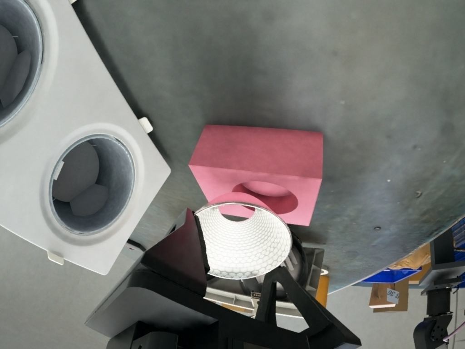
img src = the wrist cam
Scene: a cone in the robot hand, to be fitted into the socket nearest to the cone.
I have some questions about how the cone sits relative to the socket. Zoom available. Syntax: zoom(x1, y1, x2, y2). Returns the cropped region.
zoom(160, 80, 350, 270)
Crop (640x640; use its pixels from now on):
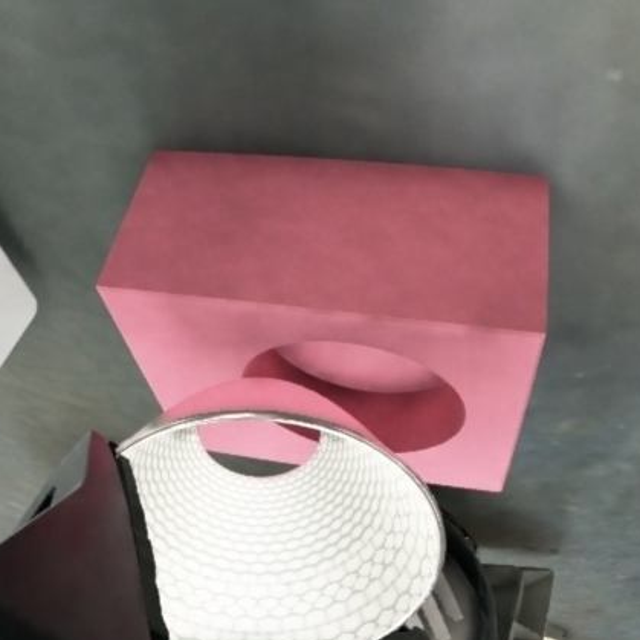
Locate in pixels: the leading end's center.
(259, 431)
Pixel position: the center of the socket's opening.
(352, 403)
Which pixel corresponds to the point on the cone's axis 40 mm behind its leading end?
(253, 561)
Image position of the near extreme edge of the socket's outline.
(371, 347)
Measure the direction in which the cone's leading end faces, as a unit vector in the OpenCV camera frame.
[0.04, -0.51, 0.86]
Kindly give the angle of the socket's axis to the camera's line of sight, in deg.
63°
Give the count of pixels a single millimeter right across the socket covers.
4.2
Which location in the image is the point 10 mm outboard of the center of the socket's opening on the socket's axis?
(344, 441)
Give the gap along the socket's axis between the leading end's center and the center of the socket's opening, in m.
0.0124 m
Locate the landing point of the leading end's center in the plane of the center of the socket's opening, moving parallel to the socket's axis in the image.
(271, 384)
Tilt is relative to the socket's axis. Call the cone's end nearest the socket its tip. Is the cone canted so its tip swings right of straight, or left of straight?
Left
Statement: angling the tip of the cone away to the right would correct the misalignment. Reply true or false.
true
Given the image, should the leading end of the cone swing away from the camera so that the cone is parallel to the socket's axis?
no
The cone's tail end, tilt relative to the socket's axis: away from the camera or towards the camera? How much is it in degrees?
towards, 28°
